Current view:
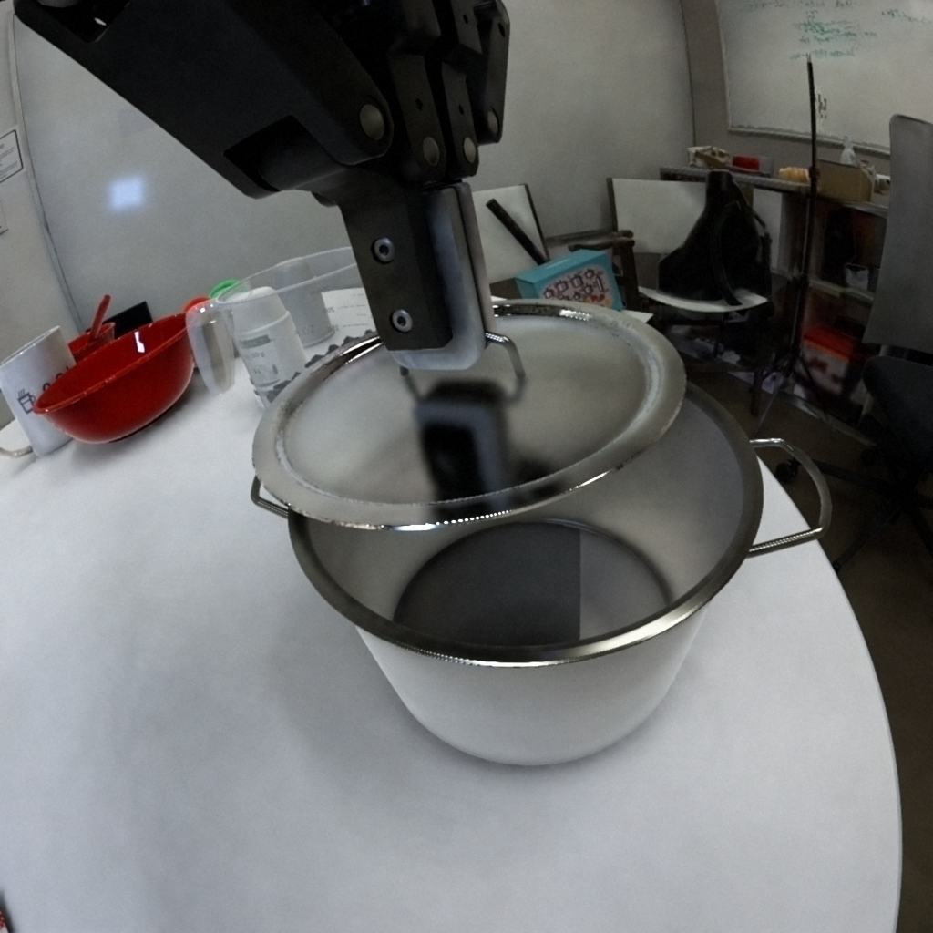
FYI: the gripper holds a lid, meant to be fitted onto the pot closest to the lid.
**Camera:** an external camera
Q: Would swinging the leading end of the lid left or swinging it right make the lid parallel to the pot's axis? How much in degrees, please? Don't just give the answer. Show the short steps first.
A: Leading end at (461, 382)
10 mm back along its center line: (452, 343)
If it were straight, that would be at (454, 342)
The difference has a component of 2.4 px left
At about 4.51 px/mm, that's 2.4 / 4.51 = 0.5 mm
Its top leans asin(0.5 / 10) = 3° that way, so its leading end points right
=> 3° left
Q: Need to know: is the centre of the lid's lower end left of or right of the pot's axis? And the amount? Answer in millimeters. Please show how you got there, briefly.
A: Leading end at (461, 382), pot at (520, 442)
Gap along the axis ≈ 4.7 mm
Pushed straight on, it lands at (463, 399)
Its miss has a component of 50.6 px left
Scale that way ≈ 4.58 px/mm
Offset = 50.6 / 4.58 = 11.0 mm
=> 11.0 mm left
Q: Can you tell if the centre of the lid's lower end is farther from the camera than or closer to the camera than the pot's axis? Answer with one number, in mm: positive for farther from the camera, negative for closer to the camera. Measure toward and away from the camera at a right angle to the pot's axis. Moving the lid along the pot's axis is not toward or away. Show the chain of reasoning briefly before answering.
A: Leading end at (461, 382), pot at (520, 442)
Gap along the axis ≈ 4.7 mm
Pushed straight on, it lands at (463, 399)
Its miss has a component of 49.1 px farther from the camera
Scale that way ≈ 2.42 px/mm
Offset = 49.1 / 2.42 = 20.3 mm
=> 20.3
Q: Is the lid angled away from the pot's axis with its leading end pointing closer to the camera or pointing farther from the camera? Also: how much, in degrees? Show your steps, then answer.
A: Leading end at (461, 382)
10 mm back along its center line: (452, 343)
If it were straight, that would be at (454, 342)
The difference has a component of 0.2 px farther from the camera
At about 1.68 px/mm, that's 0.2 / 1.68 = 0.1 mm
Its top leans asin(0.1 / 10) = 1° that way, so its leading end points closer to the camera
=> 1° closer
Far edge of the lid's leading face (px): (459, 322)
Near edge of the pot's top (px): (562, 665)
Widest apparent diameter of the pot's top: 479 px
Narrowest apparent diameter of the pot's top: 320 px
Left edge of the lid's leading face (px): (291, 417)
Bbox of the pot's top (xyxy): [286, 346, 765, 666]
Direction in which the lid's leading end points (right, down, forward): [0.19, 0.78, 0.59]
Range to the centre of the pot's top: 9.1 cm
